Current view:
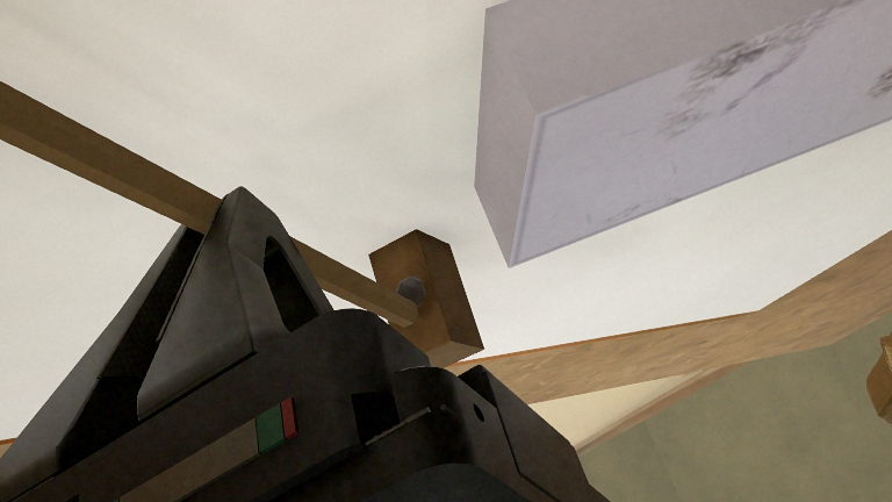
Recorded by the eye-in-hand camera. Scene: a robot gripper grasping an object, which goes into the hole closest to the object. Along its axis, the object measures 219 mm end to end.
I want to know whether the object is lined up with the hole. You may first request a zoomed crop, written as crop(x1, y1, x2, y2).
crop(340, 250, 460, 370)
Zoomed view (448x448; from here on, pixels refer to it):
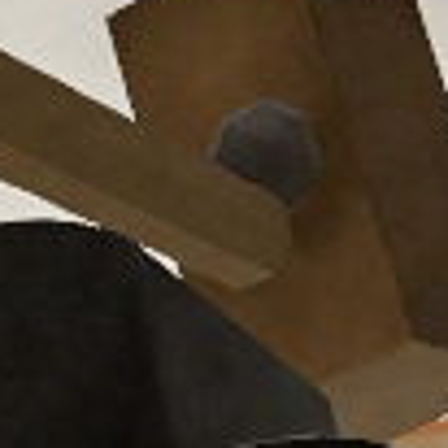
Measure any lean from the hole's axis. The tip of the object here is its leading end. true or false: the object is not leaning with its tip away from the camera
false
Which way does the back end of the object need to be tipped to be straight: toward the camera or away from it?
The back end needs to be tipped away from the camera.
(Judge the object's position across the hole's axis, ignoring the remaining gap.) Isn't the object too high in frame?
No
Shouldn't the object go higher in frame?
Yes
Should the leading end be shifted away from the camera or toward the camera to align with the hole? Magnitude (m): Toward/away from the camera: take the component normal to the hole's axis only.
away, 0.0044 m
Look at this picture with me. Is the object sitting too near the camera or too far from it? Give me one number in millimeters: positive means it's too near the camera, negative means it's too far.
+4.4 mm
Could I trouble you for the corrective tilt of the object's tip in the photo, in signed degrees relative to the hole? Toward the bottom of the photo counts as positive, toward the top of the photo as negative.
-6°
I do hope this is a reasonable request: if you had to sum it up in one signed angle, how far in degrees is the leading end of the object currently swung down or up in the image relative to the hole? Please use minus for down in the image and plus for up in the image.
-6°
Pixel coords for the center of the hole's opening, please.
(261, 163)
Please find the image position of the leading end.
(244, 237)
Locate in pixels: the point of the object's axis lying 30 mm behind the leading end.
(62, 147)
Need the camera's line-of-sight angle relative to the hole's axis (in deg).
32 degrees
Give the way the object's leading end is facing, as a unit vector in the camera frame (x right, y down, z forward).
[0.42, 0.30, 0.86]
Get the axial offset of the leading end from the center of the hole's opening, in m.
0.0062 m
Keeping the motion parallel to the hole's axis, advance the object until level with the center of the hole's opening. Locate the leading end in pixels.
(281, 247)
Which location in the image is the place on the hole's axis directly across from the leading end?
(225, 151)
